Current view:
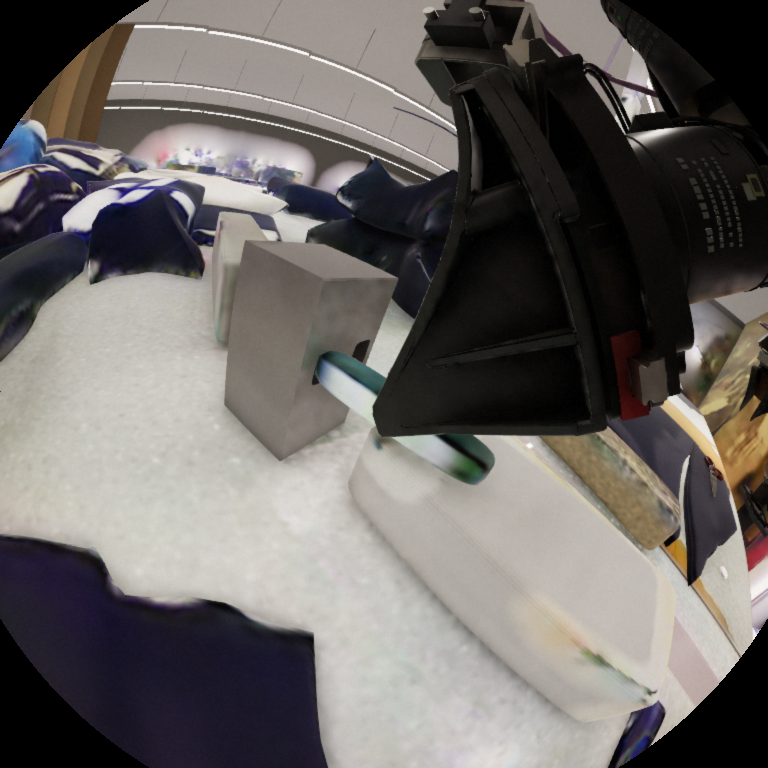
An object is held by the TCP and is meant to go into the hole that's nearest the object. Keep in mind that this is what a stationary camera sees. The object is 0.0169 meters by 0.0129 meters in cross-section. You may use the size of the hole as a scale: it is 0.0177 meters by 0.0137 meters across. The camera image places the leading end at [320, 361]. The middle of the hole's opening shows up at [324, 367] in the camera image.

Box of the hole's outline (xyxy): [310, 348, 338, 386]
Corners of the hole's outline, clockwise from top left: [318, 354], [338, 348], [329, 379], [310, 386]
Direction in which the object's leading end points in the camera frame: [-0.80, -0.53, 0.29]
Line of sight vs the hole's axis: 61°
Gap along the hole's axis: 1.3 mm
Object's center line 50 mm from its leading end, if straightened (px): [413, 425]
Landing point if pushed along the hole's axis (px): [319, 359]
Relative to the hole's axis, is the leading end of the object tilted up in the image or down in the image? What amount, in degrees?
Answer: Down, 1°
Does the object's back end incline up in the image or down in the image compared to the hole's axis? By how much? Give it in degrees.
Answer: Up, 1°
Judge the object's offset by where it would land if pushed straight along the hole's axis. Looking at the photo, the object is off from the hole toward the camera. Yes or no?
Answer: Yes
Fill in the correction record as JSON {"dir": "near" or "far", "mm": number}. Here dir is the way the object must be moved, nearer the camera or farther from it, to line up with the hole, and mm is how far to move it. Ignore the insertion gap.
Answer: {"dir": "far", "mm": 8.2}
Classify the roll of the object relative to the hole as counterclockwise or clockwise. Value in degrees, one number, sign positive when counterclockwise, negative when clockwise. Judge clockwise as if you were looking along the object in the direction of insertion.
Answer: 5
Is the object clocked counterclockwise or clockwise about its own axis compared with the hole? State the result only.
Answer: Counterclockwise
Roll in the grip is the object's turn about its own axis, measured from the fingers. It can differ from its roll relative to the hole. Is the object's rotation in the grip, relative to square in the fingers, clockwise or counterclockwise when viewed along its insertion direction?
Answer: Counterclockwise
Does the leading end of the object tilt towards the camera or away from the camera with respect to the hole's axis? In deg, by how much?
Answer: Towards, 2°
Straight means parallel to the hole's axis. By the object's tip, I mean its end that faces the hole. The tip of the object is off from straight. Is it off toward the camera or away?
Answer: toward
